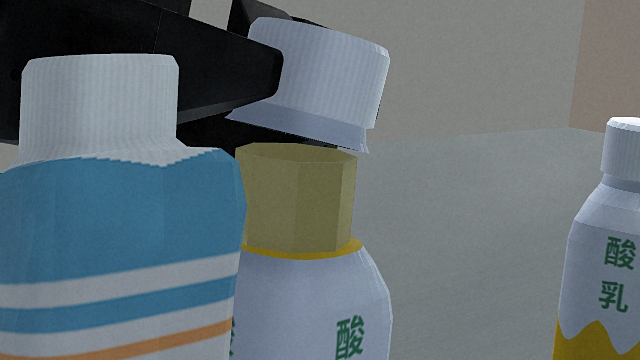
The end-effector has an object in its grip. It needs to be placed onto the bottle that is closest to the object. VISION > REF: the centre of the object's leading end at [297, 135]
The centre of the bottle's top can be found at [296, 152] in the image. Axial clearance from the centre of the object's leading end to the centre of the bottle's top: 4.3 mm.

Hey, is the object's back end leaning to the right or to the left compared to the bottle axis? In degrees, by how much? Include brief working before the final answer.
Lower end at [297, 135]
20 mm back along its center line: [316, 59]
If it were straight, that would be at [304, 57]
The difference has a component of 12.5 px to the right
At about 3.93 px/mm, that's 12.5 / 3.93 = 3.2 mm
Its back end leans asin(3.2 / 20) = 9° that way, so its lower end points to the left
Answer: right, 9°
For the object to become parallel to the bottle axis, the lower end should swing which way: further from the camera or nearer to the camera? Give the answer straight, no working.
further
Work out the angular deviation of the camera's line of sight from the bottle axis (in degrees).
81°
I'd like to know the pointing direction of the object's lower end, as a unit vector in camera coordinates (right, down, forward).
[-0.24, 0.97, 0.03]
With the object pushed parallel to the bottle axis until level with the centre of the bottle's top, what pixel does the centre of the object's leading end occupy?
[296, 152]
